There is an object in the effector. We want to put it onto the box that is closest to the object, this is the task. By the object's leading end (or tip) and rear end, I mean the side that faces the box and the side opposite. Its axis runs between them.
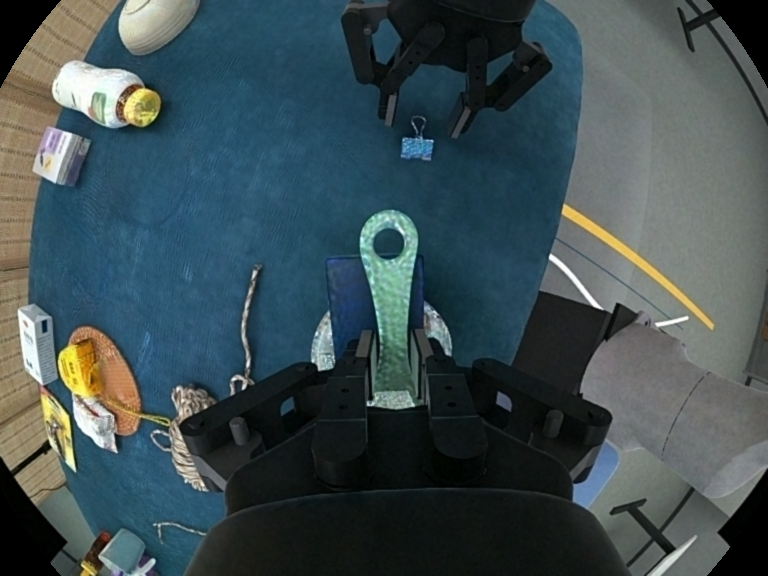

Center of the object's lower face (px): (393, 361)
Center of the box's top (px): (381, 389)
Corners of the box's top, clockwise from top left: (323, 257), (423, 252), (423, 477), (349, 483)
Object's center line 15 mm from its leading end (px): (395, 371)
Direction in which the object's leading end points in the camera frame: [-0.04, -0.13, 0.99]
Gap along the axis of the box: 4.1 mm
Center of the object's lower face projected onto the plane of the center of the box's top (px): (392, 358)
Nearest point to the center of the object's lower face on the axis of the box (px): (381, 392)
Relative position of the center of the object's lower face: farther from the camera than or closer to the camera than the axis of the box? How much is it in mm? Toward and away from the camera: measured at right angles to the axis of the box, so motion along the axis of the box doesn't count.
Closer, 18.4 mm
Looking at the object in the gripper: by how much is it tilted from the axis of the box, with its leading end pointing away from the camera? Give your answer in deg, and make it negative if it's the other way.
1
